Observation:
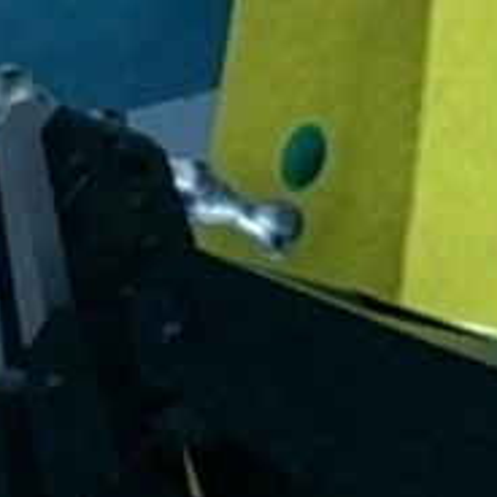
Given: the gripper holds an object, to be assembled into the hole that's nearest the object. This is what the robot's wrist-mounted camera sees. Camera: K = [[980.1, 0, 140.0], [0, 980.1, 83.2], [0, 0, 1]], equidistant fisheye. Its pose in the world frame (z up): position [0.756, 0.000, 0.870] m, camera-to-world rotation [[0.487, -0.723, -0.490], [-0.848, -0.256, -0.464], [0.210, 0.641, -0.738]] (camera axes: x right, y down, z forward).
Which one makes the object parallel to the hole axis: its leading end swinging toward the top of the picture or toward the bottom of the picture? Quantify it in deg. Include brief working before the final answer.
Leading end at [285, 231]
20 mm back along its center line: [185, 189]
If it were straight, that would be at [185, 205]
The difference has a component of 14.5 px toward the top of the picture
At about 6.62 px/mm, that's 14.5 / 6.62 = 2.2 mm
Its rear end leans asin(2.2 / 20) = 6° that way, so its leading end points toward the bottom of the picture
Answer: 6 degrees up
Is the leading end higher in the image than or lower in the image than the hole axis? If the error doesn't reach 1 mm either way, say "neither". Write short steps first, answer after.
Leading end at [285, 231], hole at [303, 157]
Gap along the axis ≈ 7.2 mm
Pushed straight in, it lands at [317, 239]
Its miss has a component of 74.8 px toward the bottom of the picture
Scale that way ≈ 5.88 px/mm
Offset = 74.8 / 5.88 = 12.7 mm
Answer: lower
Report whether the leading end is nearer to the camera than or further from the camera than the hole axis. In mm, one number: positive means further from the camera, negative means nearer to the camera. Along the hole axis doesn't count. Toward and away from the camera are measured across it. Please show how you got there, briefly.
Leading end at [285, 231], hole at [303, 157]
Gap along the axis ≈ 7.2 mm
Pushed straight in, it lands at [317, 239]
Its miss has a component of 37.2 px nearer to the camera
Scale that way ≈ 3.78 px/mm
Offset = 37.2 / 3.78 = 9.8 mm
Answer: -9.8
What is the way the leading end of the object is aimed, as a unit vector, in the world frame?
[-0.07, -0.99, 0.13]
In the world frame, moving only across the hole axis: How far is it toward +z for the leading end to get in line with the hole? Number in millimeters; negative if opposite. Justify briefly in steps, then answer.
Move toward the bottom of the picture ≈ -12.7 mm, along [-0.80, 0.03, 0.60]
Move further from the camera ≈ 9.8 mm, along [-0.60, 0.02, -0.80]
z: -12.7 × 0.6 + 9.8 × -0.8 = -15.5 mm
Answer: -15.5
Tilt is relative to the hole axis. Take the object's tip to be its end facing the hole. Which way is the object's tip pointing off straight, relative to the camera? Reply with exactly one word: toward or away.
toward
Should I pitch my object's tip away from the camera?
Yes.
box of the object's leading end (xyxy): [266, 203, 305, 260]
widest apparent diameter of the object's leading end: 60 px
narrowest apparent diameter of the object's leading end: 34 px
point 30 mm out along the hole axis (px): [162, 111]
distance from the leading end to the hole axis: 16.1 mm
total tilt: 8 degrees
